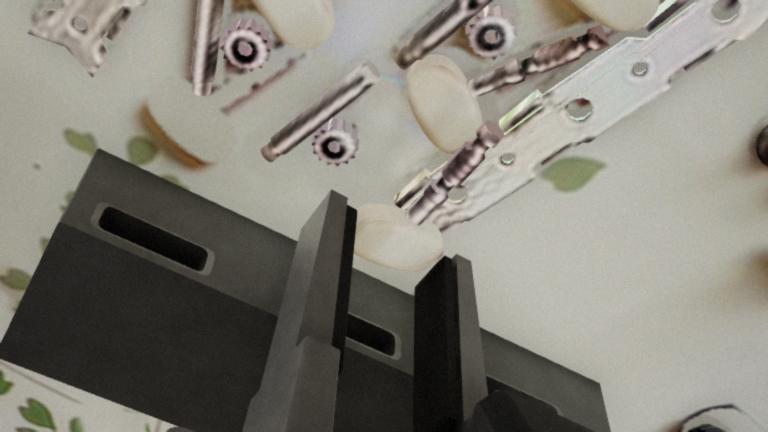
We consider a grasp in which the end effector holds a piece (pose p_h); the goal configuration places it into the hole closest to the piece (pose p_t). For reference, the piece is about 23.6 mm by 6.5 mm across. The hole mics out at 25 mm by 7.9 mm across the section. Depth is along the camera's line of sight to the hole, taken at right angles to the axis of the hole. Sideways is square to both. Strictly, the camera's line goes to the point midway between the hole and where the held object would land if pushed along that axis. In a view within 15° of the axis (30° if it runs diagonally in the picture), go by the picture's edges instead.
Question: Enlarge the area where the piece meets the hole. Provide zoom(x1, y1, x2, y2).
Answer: zoom(200, 30, 590, 420)
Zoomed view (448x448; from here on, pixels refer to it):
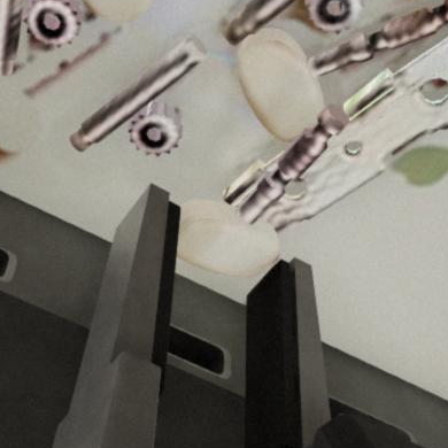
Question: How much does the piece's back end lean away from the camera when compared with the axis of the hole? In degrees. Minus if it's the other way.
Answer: 0
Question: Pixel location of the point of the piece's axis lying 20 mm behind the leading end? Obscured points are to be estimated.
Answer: [263, 195]
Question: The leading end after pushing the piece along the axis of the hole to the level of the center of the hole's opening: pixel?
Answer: [148, 331]
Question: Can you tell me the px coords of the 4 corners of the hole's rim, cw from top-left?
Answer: [122, 303], [224, 349], [223, 376], [118, 330]
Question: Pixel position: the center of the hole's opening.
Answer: [173, 340]
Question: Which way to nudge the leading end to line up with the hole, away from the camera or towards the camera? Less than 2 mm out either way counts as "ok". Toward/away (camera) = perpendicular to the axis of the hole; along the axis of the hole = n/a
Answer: Away
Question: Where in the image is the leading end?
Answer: [203, 261]
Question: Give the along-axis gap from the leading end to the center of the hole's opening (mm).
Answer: 22
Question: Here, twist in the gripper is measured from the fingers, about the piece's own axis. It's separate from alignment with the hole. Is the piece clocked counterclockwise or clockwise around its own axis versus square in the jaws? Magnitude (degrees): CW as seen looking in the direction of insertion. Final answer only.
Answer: 13° counterclockwise
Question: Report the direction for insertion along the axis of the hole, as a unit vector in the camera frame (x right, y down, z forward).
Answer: [-0.52, 0.67, 0.53]
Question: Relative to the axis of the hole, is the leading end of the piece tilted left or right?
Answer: Left
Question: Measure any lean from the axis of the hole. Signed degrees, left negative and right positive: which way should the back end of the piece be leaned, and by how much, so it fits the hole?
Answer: -3°
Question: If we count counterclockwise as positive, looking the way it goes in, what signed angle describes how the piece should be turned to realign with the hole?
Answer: -14°
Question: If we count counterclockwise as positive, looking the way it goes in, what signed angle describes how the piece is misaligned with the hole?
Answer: 14°
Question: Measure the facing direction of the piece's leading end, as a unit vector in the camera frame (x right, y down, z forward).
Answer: [-0.56, 0.64, 0.53]
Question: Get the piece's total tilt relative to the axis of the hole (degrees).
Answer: 3
